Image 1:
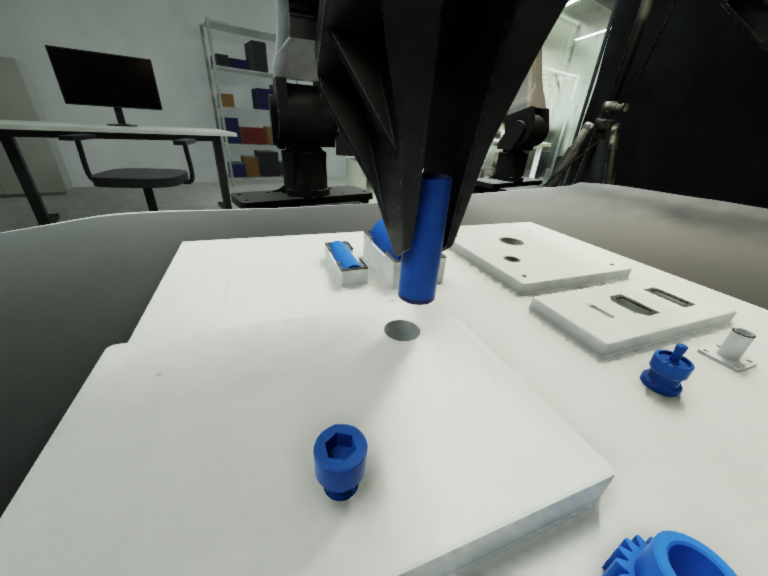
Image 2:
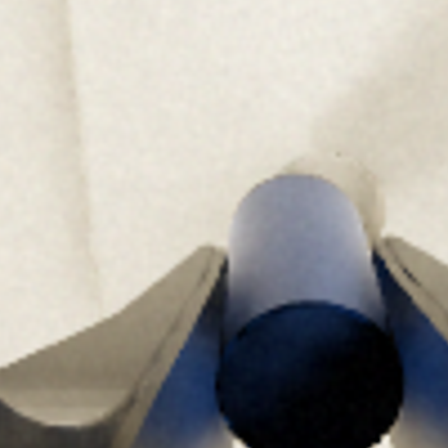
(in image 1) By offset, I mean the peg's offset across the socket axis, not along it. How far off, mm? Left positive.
-5 mm
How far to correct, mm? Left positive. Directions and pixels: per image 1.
5 mm
